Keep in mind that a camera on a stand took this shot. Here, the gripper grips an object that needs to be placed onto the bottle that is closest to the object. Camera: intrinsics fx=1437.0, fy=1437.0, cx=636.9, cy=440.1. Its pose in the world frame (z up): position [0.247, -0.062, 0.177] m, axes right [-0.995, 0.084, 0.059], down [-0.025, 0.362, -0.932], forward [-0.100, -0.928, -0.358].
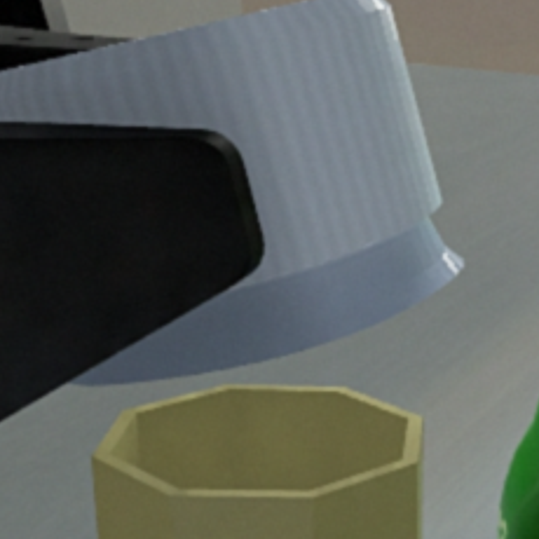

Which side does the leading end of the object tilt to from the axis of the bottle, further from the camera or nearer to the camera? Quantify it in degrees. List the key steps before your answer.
If it were straight, the object would be seen about 74° from end-on
It's seen about 79° from end-on
Its rear end leans 79 - 74 = 5° further from the camera, so its leading end points nearer to the camera
=> nearer, 5 degrees
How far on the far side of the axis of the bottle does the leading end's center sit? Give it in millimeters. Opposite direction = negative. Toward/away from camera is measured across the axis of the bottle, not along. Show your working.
Leading end at (269, 313), bottle at (266, 435)
Gap along the axis ≈ 11.2 mm
Pushed straight on, it lands at (273, 425)
Its miss has a component of 9.5 px further from the camera
Scale that way ≈ 3.7 px/mm
Offset = 9.5 / 3.7 = 2.6 mm
=> 2.6
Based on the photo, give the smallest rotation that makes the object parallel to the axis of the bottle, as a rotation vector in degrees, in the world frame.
[-3, -16, 0]
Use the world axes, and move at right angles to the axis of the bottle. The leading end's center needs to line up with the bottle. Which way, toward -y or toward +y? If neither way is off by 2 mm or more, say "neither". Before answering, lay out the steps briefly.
Move to the right ≈ -0.7 mm, along [-0.99, -0.16, 0.00]
Move further from the camera ≈ -2.6 mm, along [0.16, -0.99, 0.00]
y: -0.7 × -0.16 + -2.6 × -0.99 = 2.7 mm
=> +y
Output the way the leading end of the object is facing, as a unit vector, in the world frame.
[-0.27, 0.04, -0.96]
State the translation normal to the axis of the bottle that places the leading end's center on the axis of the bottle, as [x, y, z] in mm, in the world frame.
[0.3, 2.7, 0.0]
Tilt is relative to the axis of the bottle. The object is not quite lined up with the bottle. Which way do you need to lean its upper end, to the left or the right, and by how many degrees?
To the right, 15°
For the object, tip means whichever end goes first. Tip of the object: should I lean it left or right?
Left.
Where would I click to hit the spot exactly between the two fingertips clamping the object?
(341, 159)
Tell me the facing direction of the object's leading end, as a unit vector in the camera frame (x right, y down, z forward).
[0.21, 0.92, 0.33]
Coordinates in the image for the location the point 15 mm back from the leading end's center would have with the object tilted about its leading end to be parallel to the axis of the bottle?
(263, 153)
